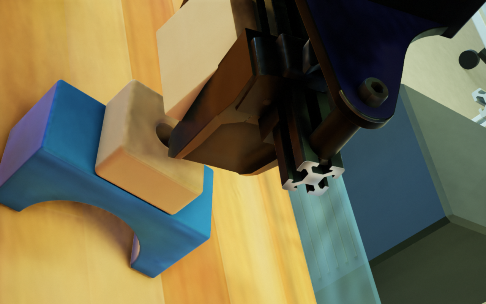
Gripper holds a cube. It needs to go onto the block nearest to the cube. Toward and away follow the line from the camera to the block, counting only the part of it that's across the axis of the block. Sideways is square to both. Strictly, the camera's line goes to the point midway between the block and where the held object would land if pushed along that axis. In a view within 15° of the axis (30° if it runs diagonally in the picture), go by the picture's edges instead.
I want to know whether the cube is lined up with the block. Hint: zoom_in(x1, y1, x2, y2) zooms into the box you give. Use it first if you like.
zoom_in(10, 0, 270, 260)
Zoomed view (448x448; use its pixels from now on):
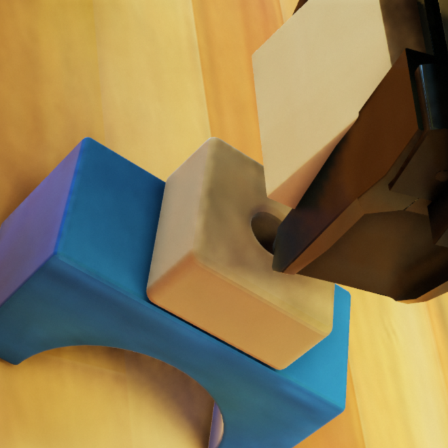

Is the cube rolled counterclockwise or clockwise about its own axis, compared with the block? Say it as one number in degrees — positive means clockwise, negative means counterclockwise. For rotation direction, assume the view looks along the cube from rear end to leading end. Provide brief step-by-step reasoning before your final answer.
Across its leading end, its midline runs from (258,123) to (394,187)
Matched to the block, that would run from (258,110) to (395,200)
So it's rolled about 11° counterclockwise
=> -11

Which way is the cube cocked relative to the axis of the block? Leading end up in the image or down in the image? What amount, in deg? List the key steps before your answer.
Leading end at (329,156)
10 mm back along its center line: (370,121)
If it were straight, that would be at (369,121)
The difference has a component of 0.3 px down in the image
At about 6.43 px/mm, that's 0.3 / 6.43 = 0.0 mm
Its rear end leans asin(0.0 / 10) = 0° that way
=> 0 degrees

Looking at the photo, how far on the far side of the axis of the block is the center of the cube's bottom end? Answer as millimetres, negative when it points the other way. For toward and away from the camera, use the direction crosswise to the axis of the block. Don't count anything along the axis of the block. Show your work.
Leading end at (329,156), block at (272,231)
Gap along the axis ≈ 20.3 mm
Pushed straight on, it lands at (252,223)
Its miss has a component of 10.1 px towards the camera
Scale that way ≈ 3.51 px/mm
Offset = 10.1 / 3.51 = 2.9 mm
=> -2.9
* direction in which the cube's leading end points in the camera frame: [-0.67, 0.51, 0.54]
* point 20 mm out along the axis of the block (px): (348,166)
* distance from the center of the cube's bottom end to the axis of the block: 4.3 mm
